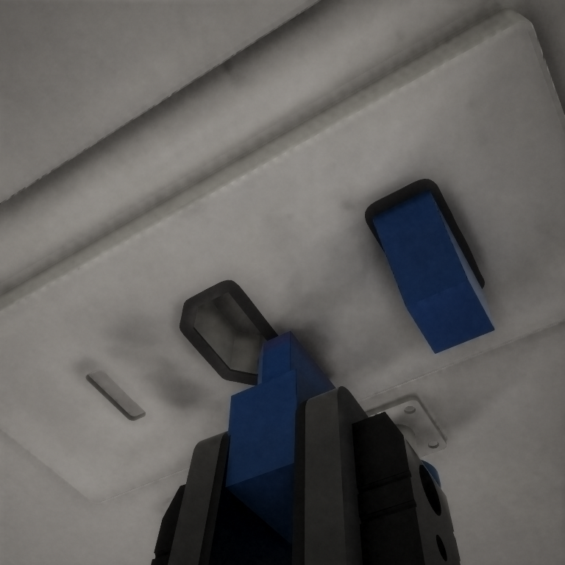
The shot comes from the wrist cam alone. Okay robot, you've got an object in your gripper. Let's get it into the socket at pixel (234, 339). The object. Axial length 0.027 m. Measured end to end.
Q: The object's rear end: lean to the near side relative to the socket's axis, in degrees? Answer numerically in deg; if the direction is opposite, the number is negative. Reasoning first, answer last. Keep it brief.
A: If it were straight, the object would be seen about 43° from end-on
It's seen about 47° from end-on
Its rear end leans 47 - 43 = 4° to the far side, so its leading end points to the near side
Answer: -4
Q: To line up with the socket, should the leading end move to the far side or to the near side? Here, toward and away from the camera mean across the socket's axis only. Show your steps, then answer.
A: Leading end at (296, 370), socket at (234, 339)
Gap along the axis ≈ 3.1 mm
Pushed straight in, it lands at (296, 358)
Its miss has a component of 14.6 px to the far side
Scale that way ≈ 4.23 px/mm
Offset = 14.6 / 4.23 = 3.5 mm
Answer: Near side
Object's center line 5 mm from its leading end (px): (297, 392)
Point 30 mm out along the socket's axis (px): (214, 482)
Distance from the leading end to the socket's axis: 11.9 mm
